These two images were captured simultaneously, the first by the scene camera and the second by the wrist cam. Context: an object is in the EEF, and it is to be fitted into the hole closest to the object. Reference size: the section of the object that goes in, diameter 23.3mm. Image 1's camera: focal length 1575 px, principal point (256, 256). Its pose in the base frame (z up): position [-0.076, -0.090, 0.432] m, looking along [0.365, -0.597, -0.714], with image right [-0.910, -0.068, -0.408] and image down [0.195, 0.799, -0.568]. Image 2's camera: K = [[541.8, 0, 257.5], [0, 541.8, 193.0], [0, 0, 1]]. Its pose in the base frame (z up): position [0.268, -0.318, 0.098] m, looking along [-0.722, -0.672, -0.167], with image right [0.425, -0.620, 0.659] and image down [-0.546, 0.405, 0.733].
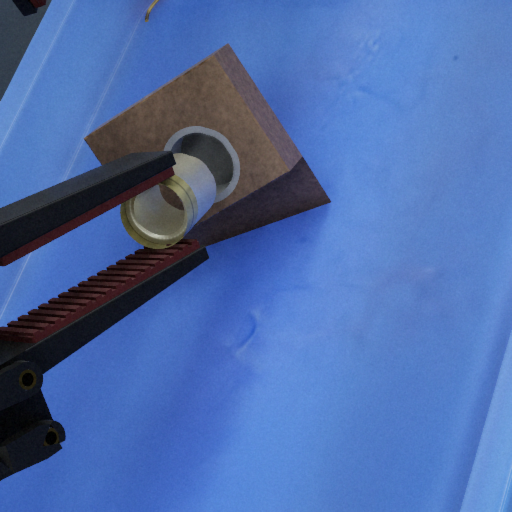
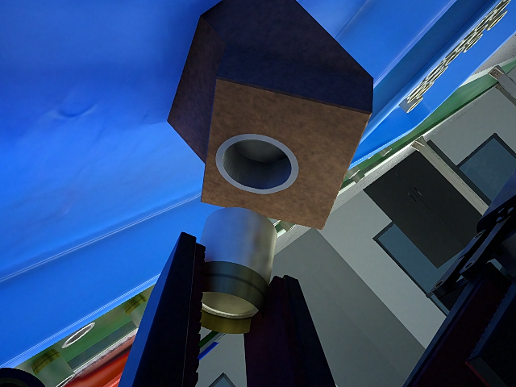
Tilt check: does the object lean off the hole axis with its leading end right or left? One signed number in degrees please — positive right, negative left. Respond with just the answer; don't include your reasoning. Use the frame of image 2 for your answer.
0

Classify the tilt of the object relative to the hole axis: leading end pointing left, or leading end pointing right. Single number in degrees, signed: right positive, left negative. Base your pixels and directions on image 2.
0

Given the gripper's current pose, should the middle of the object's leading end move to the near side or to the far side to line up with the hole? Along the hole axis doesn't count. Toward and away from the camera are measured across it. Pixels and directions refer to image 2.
near side

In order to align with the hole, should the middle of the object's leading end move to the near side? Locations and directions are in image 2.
yes

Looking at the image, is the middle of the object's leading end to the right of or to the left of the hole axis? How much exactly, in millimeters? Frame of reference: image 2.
0 mm
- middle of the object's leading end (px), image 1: (183, 185)
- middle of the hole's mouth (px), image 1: (200, 165)
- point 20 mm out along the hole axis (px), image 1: (182, 183)
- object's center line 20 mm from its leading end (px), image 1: (164, 205)
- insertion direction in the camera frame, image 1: [0.28, -0.36, 0.89]
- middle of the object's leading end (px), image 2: (241, 230)
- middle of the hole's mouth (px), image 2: (256, 165)
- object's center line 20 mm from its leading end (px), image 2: (229, 283)
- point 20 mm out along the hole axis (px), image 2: (246, 209)
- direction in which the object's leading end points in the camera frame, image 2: [0.16, -0.74, 0.65]
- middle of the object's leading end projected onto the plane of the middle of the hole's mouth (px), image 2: (254, 171)
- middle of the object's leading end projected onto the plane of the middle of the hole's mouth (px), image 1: (207, 161)
